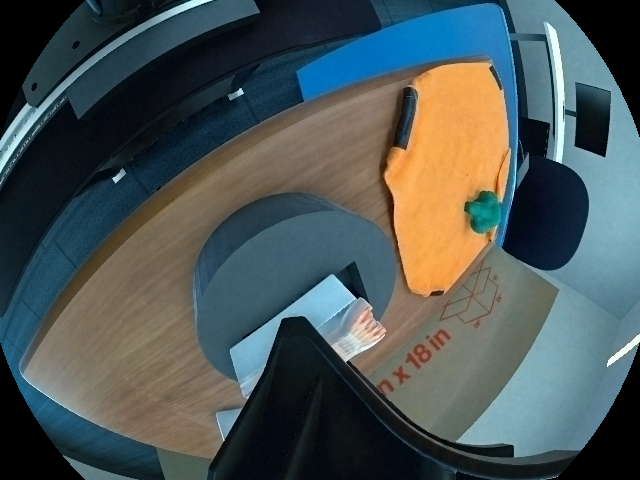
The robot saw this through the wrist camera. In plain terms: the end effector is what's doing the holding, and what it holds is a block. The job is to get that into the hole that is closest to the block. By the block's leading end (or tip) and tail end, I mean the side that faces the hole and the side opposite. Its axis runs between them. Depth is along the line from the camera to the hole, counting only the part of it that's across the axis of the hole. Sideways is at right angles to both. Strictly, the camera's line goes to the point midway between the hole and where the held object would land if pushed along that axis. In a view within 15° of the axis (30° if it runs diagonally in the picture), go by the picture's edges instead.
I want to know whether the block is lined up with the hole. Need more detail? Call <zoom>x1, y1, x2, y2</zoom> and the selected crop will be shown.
<zoom>70, 170, 360, 460</zoom>
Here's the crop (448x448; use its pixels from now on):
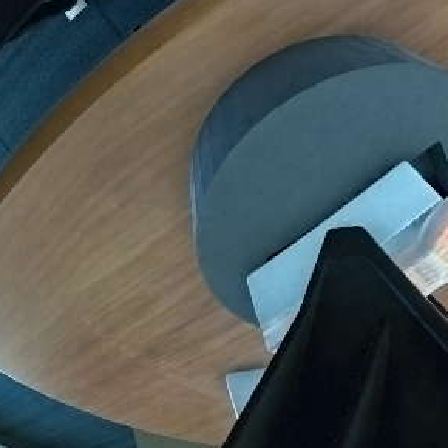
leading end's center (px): x=348, y=245
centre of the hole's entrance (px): x=376, y=233
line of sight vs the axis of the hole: 52°
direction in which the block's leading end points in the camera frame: [-0.46, -0.41, 0.79]
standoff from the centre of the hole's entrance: 0.0018 m
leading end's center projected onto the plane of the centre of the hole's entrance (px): x=346, y=242
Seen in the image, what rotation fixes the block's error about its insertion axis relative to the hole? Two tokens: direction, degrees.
clockwise 5
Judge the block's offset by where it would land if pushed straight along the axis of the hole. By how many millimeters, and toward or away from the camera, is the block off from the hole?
5.0 mm toward the camera.
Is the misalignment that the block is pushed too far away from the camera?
No
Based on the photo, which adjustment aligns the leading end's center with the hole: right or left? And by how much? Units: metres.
right, 0.0109 m
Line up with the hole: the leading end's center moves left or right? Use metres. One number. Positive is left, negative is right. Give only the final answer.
-0.0109
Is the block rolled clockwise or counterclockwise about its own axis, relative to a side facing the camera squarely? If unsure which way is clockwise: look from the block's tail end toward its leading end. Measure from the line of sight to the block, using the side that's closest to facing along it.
counterclockwise
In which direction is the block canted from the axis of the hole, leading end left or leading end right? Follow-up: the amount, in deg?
right, 1°
